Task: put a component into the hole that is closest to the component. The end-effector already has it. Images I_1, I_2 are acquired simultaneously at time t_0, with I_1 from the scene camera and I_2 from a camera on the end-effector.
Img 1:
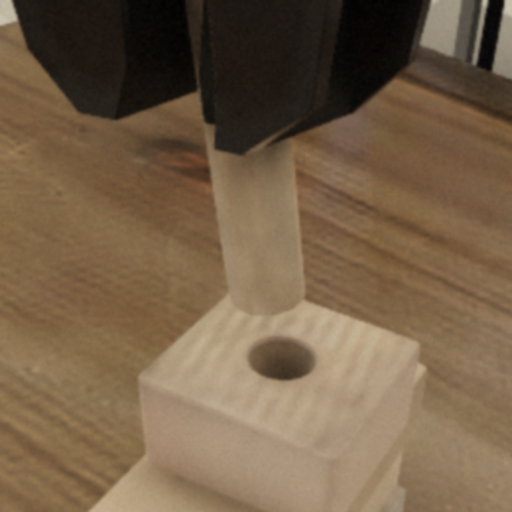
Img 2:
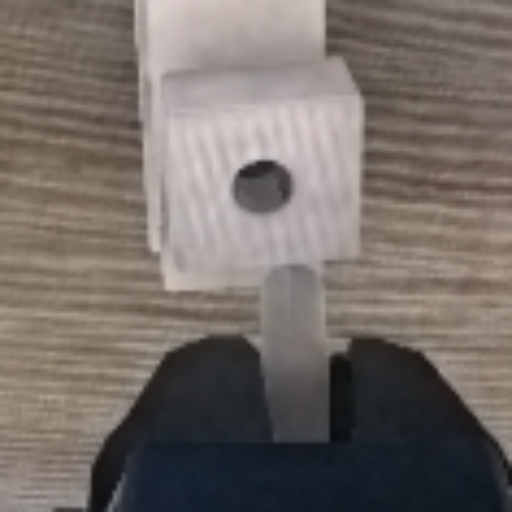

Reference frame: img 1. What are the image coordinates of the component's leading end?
(267, 296)

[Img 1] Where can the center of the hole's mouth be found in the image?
(282, 356)

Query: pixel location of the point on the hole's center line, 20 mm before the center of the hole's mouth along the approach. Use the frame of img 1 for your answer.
(285, 232)

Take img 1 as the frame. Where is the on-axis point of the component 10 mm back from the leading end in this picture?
(259, 221)

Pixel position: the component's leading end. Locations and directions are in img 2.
(292, 288)

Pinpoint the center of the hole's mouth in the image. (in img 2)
(262, 189)

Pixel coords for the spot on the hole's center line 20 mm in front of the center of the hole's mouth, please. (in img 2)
(280, 254)

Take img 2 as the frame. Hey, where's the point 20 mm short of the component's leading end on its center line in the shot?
(294, 368)

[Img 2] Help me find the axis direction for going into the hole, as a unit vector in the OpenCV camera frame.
[-0.07, -0.35, 0.93]

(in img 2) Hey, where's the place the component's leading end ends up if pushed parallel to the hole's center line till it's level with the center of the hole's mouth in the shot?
(278, 234)

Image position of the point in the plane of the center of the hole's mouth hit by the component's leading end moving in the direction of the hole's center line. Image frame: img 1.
(266, 394)

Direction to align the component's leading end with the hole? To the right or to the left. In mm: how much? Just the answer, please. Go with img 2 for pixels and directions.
left, 0.5 mm

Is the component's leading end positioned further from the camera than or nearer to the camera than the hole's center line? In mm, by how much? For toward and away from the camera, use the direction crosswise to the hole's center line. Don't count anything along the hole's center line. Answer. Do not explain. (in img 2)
further, 8.8 mm

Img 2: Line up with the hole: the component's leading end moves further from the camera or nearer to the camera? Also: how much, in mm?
nearer, 8.8 mm

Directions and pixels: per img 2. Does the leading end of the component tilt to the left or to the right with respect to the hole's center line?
right
